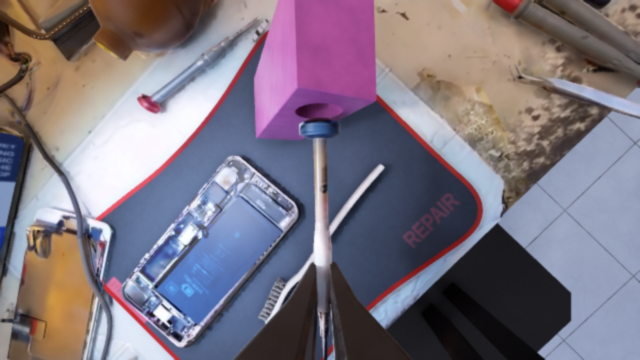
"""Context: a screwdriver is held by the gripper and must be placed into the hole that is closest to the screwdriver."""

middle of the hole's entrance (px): (318, 112)
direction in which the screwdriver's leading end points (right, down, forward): [-0.02, -0.99, -0.11]
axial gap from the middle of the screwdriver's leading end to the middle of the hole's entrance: 4.7 mm
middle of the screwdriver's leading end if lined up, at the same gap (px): (319, 121)
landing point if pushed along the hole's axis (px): (319, 109)
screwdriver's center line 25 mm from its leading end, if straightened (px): (321, 174)
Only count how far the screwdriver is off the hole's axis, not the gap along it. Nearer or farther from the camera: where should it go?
farther
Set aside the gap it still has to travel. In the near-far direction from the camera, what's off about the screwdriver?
It's too near the camera.
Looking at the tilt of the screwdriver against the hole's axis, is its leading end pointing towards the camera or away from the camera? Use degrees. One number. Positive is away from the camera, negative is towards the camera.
-5.3
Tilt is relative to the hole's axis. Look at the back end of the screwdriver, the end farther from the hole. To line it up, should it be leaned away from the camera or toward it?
Toward it
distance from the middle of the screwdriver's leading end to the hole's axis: 3.1 mm
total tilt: 5.4°
